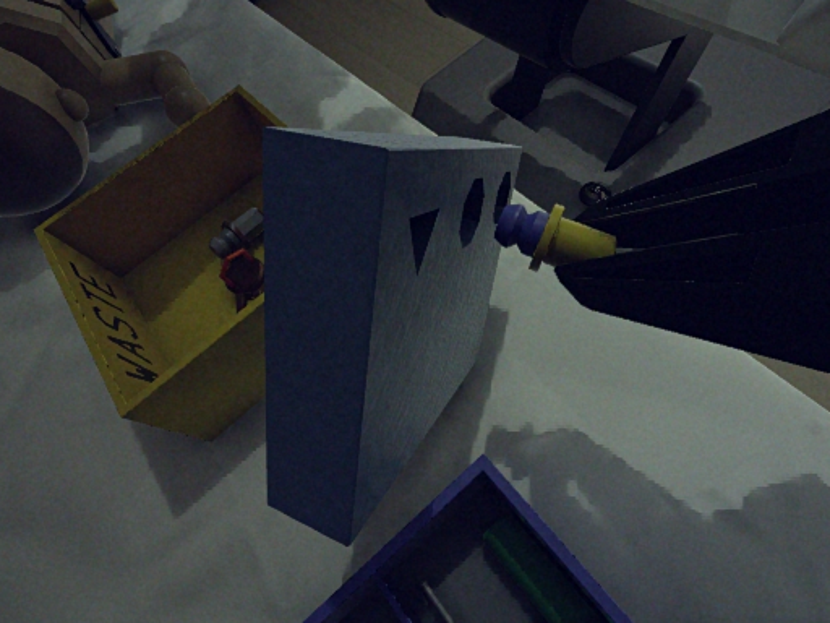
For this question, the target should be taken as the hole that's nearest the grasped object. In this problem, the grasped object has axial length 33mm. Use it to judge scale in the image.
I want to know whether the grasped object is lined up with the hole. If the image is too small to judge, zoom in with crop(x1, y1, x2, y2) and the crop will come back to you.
crop(400, 90, 650, 340)
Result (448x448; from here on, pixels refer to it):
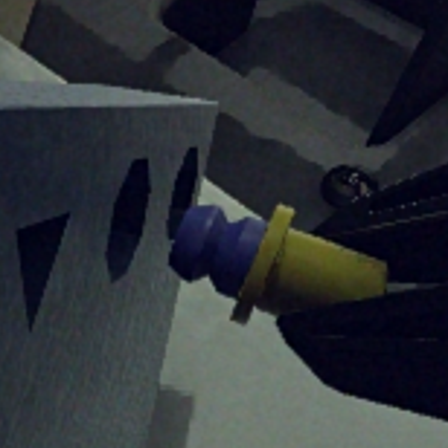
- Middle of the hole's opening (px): (129, 220)
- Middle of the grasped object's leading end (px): (179, 235)
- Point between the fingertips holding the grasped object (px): (314, 294)
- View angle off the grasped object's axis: 84.1°
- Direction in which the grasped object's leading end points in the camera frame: [-0.90, -0.38, 0.20]
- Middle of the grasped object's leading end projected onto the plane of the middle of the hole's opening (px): (138, 227)
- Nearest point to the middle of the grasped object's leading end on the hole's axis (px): (171, 229)
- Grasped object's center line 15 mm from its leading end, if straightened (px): (268, 254)

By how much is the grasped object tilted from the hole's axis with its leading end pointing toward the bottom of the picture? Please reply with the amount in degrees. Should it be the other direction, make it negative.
-7.5

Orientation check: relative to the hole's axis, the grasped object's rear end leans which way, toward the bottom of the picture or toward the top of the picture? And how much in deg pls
7.5° down

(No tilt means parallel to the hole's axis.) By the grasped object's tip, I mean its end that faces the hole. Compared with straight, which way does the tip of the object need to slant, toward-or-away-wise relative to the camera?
Away from the camera

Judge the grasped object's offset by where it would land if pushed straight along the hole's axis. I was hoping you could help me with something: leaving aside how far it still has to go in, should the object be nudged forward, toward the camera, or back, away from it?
forward

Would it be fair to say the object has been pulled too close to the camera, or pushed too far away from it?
pushed

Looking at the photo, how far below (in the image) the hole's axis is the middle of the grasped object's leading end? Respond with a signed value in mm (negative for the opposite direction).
1

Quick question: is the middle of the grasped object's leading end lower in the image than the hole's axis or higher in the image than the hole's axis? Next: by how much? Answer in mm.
1 mm lower
